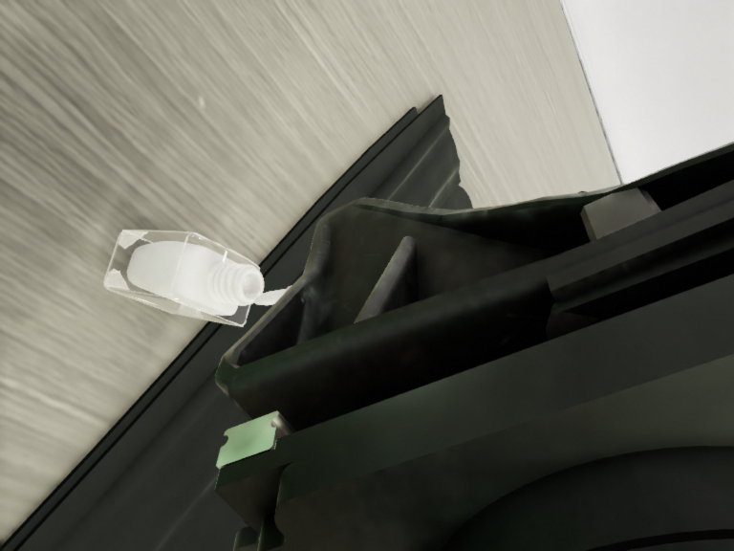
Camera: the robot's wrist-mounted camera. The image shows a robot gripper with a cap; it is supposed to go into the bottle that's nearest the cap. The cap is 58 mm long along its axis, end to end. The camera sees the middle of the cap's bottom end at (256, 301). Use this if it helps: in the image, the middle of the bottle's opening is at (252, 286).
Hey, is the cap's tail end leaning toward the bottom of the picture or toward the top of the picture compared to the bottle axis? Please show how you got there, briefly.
Leading end at (256, 301)
10 mm back along its center line: (285, 295)
If it were straight, that would be at (284, 304)
The difference has a component of 9.7 px toward the top of the picture
At about 3.75 px/mm, that's 9.7 / 3.75 = 2.6 mm
Its tail end leans asin(2.6 / 10) = 15° that way, so its leading end points toward the bottom of the picture
Answer: Up

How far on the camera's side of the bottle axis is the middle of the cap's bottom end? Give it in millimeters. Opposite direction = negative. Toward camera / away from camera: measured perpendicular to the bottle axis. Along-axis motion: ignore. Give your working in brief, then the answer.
Leading end at (256, 301), bottle at (252, 286)
Gap along the axis ≈ 4.3 mm
Pushed straight in, it lands at (245, 299)
Its miss has a component of 4.8 px nearer to the camera
Scale that way ≈ 2.5 px/mm
Offset = 4.8 / 2.5 = 1.9 mm
Answer: 1.9
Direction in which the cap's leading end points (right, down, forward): [-0.84, 0.18, 0.52]
